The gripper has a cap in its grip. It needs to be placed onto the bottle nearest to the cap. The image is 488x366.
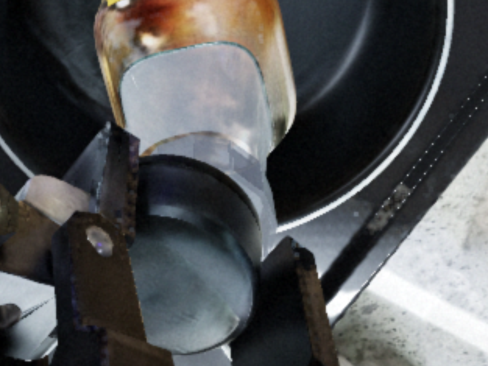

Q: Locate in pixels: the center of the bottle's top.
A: (201, 232)
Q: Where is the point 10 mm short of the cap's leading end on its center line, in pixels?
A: (169, 258)
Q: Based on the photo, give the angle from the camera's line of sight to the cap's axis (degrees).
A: 39.9
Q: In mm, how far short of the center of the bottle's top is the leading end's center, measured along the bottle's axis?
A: 5.0 mm
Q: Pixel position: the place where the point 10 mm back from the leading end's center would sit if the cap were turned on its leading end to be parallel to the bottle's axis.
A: (174, 254)
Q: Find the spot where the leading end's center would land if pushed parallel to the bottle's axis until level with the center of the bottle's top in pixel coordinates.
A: (176, 214)
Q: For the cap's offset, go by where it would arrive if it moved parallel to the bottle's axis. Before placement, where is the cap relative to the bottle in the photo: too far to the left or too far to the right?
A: It's too far to the left.
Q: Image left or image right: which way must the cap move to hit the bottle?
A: Image right
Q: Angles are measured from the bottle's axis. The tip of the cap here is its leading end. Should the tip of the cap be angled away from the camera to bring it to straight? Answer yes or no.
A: yes
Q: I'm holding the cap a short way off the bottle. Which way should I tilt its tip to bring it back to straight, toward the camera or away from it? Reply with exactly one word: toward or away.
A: away
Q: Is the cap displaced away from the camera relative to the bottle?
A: No
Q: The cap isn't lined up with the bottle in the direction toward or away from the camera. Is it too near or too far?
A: Too near
